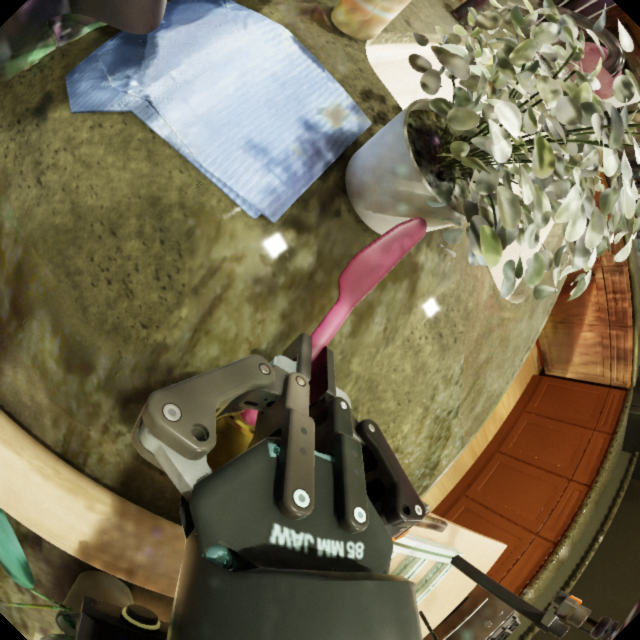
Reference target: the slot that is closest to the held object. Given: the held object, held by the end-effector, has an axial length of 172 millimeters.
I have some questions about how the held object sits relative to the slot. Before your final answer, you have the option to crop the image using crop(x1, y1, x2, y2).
crop(200, 370, 300, 470)
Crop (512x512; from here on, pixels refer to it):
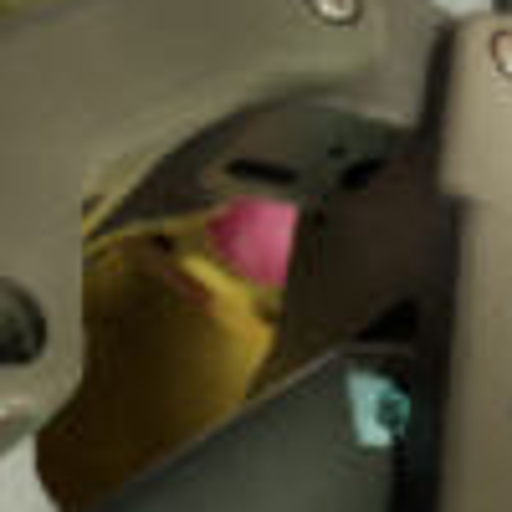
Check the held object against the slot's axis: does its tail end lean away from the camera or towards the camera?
Towards
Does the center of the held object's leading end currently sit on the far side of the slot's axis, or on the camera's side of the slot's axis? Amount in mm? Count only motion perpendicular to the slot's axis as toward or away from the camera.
Unclear from this view: somewhere between 6.0 mm to the camera's side and 8.0 mm to the far side. A closer look or another angle would help.
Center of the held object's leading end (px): [238, 273]
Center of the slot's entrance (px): [225, 286]
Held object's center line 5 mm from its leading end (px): [262, 244]
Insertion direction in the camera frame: [-0.62, 0.75, -0.23]
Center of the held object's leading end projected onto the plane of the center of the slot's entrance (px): [227, 286]
